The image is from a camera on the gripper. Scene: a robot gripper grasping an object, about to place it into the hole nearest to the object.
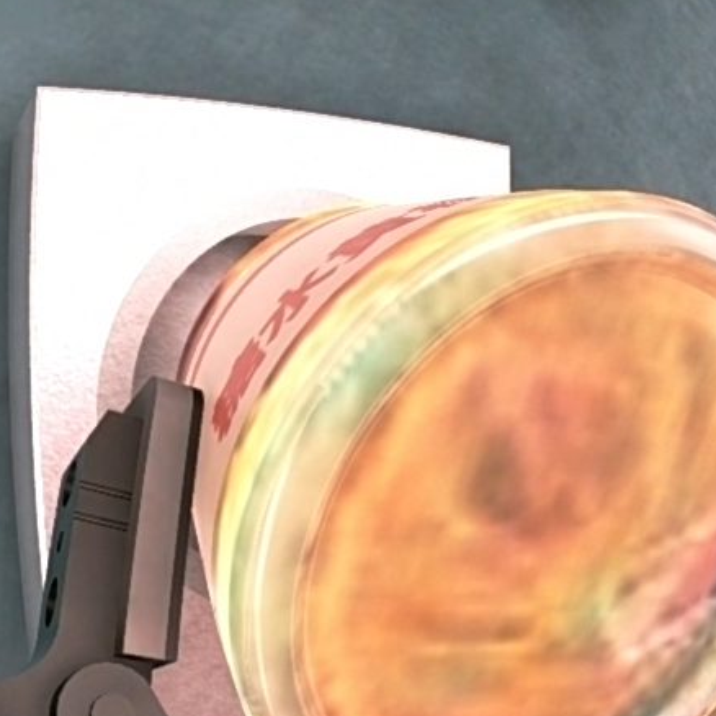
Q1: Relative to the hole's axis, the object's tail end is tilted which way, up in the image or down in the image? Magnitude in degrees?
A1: down, 14°
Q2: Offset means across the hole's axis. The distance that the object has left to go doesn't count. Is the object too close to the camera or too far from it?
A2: Too close
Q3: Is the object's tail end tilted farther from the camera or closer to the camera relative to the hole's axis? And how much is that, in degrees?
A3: closer, 5°
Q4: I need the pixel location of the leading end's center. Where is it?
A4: [369, 403]
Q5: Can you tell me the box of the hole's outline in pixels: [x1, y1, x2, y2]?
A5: [130, 218, 461, 586]
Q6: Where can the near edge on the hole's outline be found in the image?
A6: [131, 386]
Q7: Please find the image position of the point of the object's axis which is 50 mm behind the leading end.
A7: [516, 511]
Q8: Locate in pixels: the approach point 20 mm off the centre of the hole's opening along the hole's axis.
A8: [357, 409]
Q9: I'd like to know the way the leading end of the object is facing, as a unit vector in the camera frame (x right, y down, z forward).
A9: [-0.41, -0.34, 0.85]
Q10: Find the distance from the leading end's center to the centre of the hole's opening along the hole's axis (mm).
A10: 37 mm
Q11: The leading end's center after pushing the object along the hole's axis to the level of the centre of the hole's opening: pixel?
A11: [284, 395]
